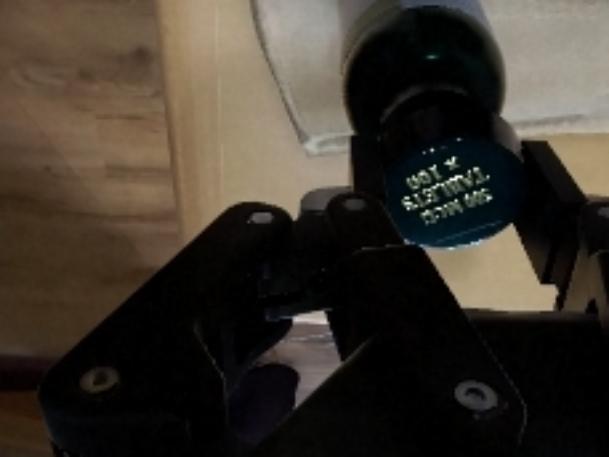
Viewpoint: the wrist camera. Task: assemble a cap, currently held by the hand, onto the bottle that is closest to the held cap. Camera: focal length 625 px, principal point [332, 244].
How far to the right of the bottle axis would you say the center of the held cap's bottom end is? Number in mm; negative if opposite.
1.5
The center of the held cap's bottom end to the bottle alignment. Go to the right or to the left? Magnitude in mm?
1.5 mm left
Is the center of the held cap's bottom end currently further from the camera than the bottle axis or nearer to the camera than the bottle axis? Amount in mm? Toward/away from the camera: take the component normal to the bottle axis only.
3.4 mm further
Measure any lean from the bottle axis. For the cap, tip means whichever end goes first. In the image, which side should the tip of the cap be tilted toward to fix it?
Left
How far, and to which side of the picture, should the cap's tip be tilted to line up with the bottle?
3° to the left
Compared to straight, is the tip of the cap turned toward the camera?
Yes
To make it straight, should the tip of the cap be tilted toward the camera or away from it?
The tip should be tilted 5° away from the camera.
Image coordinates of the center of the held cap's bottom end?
[445, 163]
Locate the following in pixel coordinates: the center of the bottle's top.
[434, 140]
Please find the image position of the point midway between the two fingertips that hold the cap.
[442, 168]
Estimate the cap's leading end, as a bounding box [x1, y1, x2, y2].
[371, 102, 521, 215]
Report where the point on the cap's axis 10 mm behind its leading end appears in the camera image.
[448, 189]
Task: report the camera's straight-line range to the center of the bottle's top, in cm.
17.6 cm
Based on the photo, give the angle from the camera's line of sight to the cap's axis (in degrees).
42
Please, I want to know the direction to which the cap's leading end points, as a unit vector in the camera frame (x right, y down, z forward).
[0.03, -0.75, 0.66]
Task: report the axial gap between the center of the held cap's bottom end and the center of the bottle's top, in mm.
7.2
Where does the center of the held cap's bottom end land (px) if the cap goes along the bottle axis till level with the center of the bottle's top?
[441, 148]
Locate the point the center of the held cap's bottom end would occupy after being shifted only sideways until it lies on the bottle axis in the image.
[437, 155]
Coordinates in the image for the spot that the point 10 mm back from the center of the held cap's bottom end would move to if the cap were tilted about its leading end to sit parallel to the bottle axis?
[450, 186]
